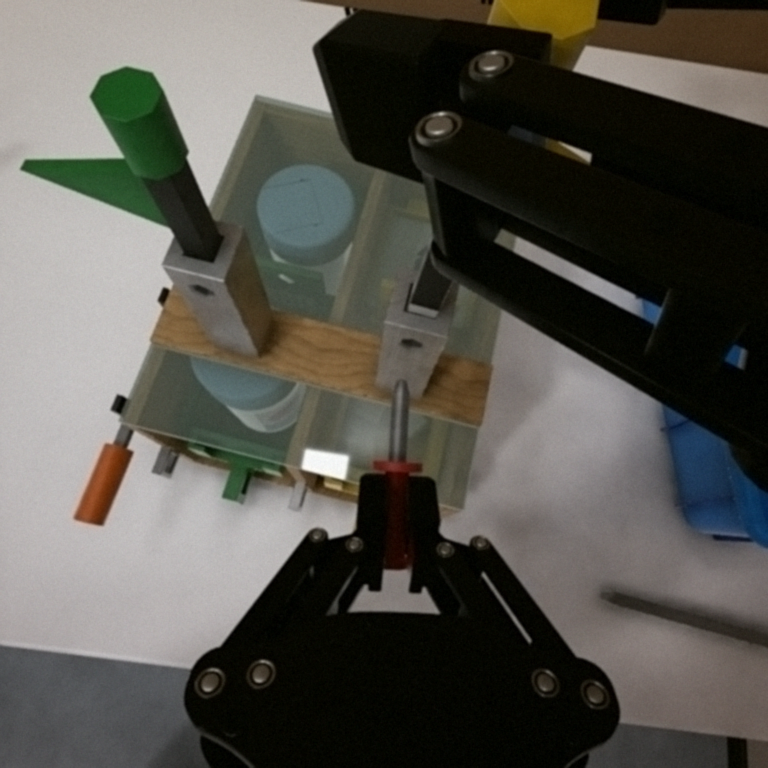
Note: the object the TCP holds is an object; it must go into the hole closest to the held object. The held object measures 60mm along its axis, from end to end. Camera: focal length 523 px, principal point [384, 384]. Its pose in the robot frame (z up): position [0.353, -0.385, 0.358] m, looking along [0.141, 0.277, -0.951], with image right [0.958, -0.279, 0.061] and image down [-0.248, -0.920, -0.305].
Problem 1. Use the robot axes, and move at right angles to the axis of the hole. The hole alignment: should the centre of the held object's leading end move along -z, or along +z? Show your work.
Move right ≈ 0.3 mm, along [0.87, -0.50, 0.02]
Move to the far side ≈ -8.7 mm, along [0.01, -0.01, -1.00]
z: 0.3 × 0.02 + -8.7 × -1.0 = 8.7 mm
=> +z
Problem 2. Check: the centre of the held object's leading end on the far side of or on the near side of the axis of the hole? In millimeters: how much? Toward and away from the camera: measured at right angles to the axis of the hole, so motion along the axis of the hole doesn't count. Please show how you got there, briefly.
Leading end at [401, 380], hole at [411, 344]
Gap along the axis ≈ 9.6 mm
Pushed straight in, it lands at [408, 354]
Its miss has a component of 10.0 px to the far side
Scale that way ≈ 1.16 px/mm
Offset = 10.0 / 1.16 = 8.6 mm
=> Far side, 8.6 mm
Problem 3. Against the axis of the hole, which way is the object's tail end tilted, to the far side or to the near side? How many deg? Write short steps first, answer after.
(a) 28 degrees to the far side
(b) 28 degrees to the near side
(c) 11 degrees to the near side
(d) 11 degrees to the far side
If it were straight, the object would be seen about 71° from end-on
It's seen about 82° from end-on
Its tail end leans 82 - 71 = 11° to the far side, so its leading end points to the near side
=> d
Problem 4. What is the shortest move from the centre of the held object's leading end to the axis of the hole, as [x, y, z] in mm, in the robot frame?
[0.1, -0.1, 8.7]
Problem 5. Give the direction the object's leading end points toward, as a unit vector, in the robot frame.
[0.32, 0.93, 0.17]
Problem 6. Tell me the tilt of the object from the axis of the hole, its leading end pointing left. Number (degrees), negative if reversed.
11
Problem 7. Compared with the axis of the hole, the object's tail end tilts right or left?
Right
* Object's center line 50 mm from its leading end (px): [393, 534]
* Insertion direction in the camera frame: [0.24, -0.92, 0.31]
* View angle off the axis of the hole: 67 degrees
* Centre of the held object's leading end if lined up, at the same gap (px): [404, 371]
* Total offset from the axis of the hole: 8.7 mm
